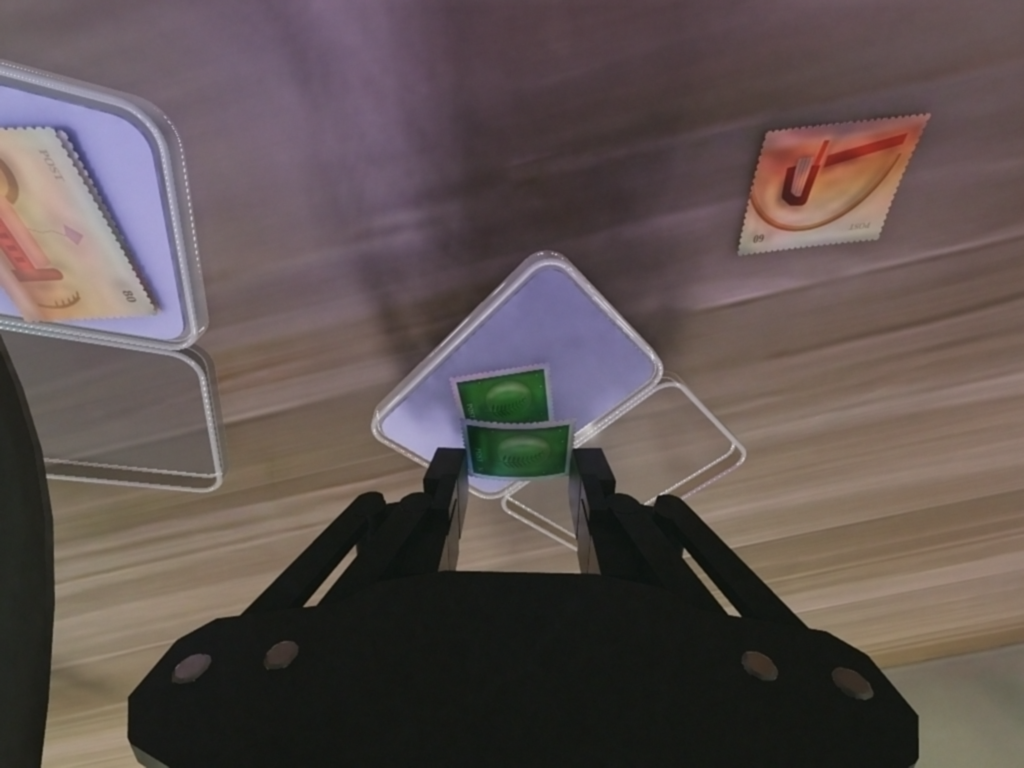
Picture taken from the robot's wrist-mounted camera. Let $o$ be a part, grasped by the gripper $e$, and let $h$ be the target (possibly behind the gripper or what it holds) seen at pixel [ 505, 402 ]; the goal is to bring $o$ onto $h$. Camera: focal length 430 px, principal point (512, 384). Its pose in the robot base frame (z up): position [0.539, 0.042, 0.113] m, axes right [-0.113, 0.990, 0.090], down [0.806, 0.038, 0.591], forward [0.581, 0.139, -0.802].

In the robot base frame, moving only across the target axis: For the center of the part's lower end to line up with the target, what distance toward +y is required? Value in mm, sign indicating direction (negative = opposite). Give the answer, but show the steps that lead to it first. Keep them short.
Move to the right ≈ -2.2 mm, along [-0.21, 0.98, 0.00]
Move away from the viewer ≈ -0.1 mm, along [0.98, 0.21, 0.00]
y: -2.2 × 0.98 + -0.1 × 0.21 = -2.2 mm
Final answer: -2.2
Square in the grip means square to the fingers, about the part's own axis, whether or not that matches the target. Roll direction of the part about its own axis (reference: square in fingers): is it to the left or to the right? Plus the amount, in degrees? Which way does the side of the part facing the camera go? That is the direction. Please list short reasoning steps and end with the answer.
Across its leading end, its midline runs from (464, 448) to (573, 447)
Square in the fingers, that would run from (464, 447) to (573, 448)
So it's rolled about 1° to the left
Final answer: left, 1 degree
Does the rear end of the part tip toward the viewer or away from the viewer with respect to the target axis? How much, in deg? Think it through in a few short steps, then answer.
If it were straight, the part would be seen about 45° from end-on
It's seen about 51° from end-on
Its rear end leans 51 - 45 = 6° away from the viewer, so its leading end points toward the viewer
Final answer: away, 6 degrees
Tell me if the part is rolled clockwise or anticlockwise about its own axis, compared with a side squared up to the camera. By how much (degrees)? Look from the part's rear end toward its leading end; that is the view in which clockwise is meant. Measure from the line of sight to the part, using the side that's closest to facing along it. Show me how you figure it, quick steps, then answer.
Across its leading end, its midline runs from (464, 448) to (573, 447)
Square to the camera, that would run from (464, 447) to (573, 448)
So it's rolled about 1° anticlockwise
Final answer: anticlockwise, 1 degree
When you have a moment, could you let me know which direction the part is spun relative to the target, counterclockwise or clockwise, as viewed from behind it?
Clockwise
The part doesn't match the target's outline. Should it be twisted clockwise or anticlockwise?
anticlockwise
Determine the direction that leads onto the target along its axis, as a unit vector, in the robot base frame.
[0.00, 0.00, -1.00]
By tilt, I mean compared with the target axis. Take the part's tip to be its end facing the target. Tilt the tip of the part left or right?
Left
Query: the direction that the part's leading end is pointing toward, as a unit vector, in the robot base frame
[-0.12, 0.09, -0.99]
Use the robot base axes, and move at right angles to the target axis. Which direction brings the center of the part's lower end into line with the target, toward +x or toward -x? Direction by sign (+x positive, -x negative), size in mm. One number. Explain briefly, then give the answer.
Move to the right ≈ -2.2 mm, along [-0.21, 0.98, 0.00]
Move away from the viewer ≈ -0.1 mm, along [0.98, 0.21, 0.00]
x: -2.2 × -0.21 + -0.1 × 0.98 = 0.4 mm
Final answer: 0.4
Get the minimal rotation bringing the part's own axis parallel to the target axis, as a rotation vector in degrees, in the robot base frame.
[-5, -7, 0]
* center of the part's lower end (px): (518, 447)
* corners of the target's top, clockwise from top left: (448, 377), (550, 361), (555, 424), (464, 438)
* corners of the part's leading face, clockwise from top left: (459, 417), (577, 416), (570, 474), (468, 475)
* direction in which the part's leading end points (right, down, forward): [0.01, -0.68, 0.74]
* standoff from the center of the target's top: 20.3 mm
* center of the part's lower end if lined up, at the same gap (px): (510, 448)
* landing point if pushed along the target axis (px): (511, 401)
